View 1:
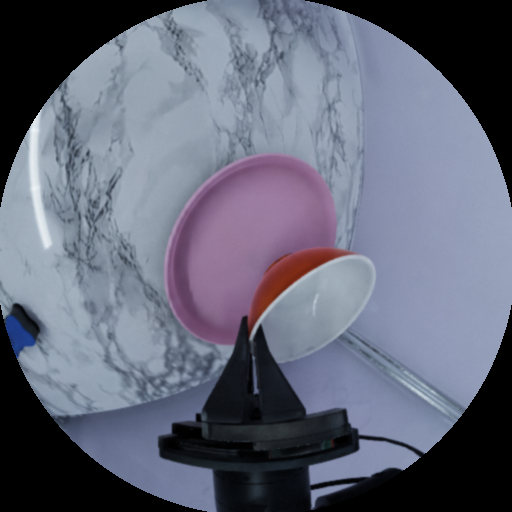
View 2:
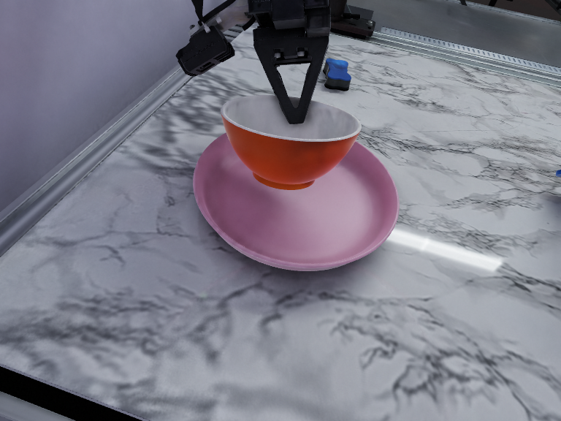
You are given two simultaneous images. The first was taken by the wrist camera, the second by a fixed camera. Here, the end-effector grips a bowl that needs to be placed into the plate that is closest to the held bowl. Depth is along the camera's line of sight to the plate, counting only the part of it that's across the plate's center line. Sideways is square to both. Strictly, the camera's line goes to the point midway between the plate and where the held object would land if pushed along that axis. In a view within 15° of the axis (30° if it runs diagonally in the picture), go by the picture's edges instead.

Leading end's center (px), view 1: (289, 279)
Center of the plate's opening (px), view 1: (276, 266)
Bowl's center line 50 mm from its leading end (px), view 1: (317, 315)
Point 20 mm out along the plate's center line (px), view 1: (291, 276)
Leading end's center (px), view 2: (284, 174)
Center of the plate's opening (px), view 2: (298, 177)
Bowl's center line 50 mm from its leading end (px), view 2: (290, 121)
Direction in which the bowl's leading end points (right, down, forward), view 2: [-0.11, 0.83, 0.54]
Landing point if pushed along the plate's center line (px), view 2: (282, 180)
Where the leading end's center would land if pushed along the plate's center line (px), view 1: (283, 275)

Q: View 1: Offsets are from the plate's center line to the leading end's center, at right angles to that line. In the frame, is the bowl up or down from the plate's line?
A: It's down from the line in the frame.

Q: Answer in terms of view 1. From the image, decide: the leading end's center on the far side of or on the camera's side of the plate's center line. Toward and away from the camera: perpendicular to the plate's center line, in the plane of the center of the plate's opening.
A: Far side

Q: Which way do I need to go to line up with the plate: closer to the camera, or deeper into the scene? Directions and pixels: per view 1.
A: Closer to the camera.

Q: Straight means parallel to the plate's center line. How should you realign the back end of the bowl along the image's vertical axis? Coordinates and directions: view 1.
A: Tilt it up

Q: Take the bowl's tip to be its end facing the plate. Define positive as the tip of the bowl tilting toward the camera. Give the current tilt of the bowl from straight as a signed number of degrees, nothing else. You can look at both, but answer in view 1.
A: -8

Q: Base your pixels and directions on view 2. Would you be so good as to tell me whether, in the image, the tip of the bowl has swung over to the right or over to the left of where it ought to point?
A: It has swung 3° over to the right.
